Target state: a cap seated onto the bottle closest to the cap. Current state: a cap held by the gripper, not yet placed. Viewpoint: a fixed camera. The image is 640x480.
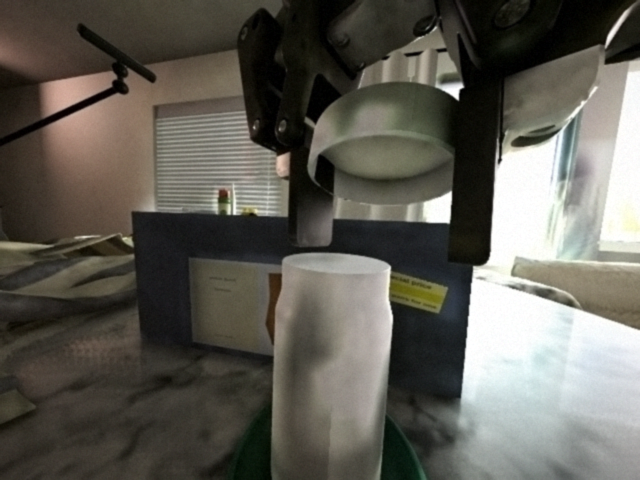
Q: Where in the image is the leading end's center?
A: [377, 181]
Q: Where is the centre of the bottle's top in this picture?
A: [335, 260]
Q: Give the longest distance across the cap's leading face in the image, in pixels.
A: 160
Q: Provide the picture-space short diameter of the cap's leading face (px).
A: 76
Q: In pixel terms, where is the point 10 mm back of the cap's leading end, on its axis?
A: [381, 154]
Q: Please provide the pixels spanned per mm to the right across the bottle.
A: 2.4
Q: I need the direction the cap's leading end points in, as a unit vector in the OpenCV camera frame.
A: [-0.17, 0.98, -0.13]
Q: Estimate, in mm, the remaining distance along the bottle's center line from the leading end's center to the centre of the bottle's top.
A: 30.5 mm
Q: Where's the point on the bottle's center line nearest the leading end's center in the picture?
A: [339, 186]
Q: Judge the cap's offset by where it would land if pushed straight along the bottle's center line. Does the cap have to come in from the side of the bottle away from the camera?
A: No
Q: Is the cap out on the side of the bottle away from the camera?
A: No
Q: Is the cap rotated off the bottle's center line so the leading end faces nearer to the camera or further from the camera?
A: nearer
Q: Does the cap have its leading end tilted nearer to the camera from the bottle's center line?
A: yes
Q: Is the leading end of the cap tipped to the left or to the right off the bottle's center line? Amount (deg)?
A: 5 degrees left
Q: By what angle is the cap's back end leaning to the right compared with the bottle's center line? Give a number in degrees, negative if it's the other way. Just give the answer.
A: 5
